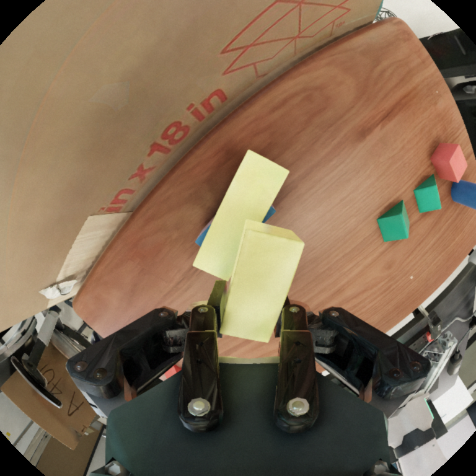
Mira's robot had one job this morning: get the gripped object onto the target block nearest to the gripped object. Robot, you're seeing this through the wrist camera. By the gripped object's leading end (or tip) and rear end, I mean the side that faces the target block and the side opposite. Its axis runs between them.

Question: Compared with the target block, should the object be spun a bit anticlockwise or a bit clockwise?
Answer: clockwise

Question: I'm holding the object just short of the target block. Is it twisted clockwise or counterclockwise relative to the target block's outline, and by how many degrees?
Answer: Counterclockwise, 13 degrees.

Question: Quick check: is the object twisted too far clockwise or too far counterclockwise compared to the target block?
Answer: counterclockwise

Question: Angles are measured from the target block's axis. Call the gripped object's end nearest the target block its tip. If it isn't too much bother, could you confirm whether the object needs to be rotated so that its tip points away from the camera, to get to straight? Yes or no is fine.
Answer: No

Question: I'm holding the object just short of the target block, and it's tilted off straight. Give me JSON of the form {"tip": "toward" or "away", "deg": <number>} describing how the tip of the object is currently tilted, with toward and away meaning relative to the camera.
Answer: {"tip": "away", "deg": 8}

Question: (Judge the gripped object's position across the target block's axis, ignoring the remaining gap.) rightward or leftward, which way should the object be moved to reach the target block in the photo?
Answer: leftward

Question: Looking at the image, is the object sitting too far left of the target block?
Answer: No

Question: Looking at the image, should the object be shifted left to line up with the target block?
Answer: Yes

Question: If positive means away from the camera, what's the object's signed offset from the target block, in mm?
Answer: +25.6 mm
